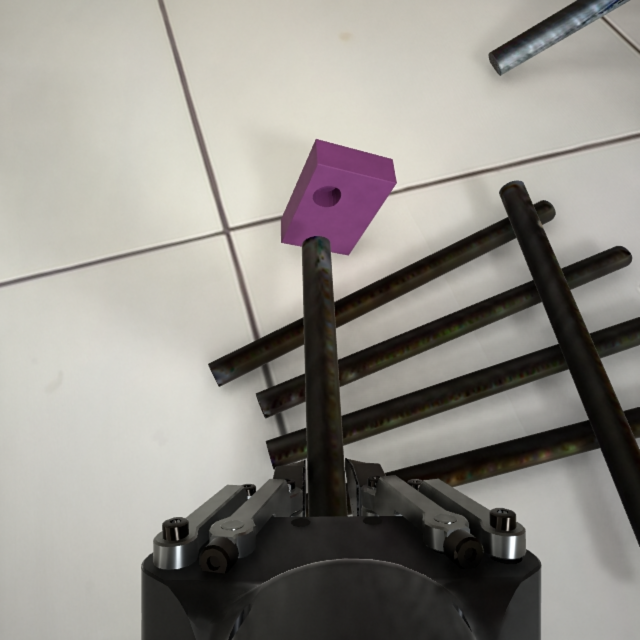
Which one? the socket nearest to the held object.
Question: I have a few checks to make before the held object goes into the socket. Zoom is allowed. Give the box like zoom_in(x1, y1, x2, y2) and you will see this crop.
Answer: zoom_in(250, 170, 430, 350)
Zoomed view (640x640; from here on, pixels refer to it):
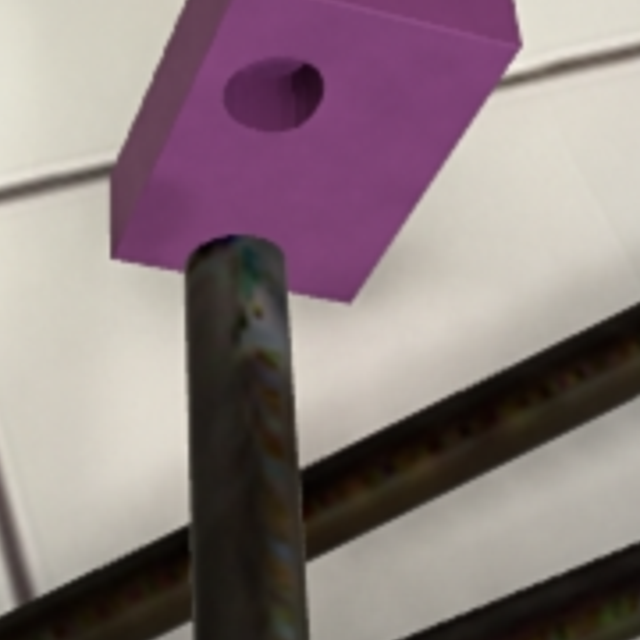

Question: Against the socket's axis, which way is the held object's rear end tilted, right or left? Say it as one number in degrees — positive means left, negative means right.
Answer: 1

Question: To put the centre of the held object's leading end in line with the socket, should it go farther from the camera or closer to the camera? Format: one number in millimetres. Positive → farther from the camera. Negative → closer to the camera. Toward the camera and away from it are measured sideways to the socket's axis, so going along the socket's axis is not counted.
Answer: -4.5

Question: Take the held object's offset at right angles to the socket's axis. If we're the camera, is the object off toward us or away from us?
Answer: away from us

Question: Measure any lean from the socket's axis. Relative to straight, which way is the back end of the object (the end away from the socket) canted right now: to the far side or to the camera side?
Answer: Camera side

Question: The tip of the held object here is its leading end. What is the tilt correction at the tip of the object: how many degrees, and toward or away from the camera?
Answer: 3° toward the camera

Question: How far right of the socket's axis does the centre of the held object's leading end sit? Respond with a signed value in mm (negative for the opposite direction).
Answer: -9.0

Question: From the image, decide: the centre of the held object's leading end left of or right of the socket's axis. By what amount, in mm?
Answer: left, 9.0 mm
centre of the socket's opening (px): (275, 95)
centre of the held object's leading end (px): (236, 269)
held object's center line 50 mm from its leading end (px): (247, 509)
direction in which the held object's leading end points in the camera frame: [-0.04, -0.84, 0.55]
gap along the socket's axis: 35.4 mm
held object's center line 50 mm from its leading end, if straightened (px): (251, 519)
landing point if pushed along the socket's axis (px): (227, 116)
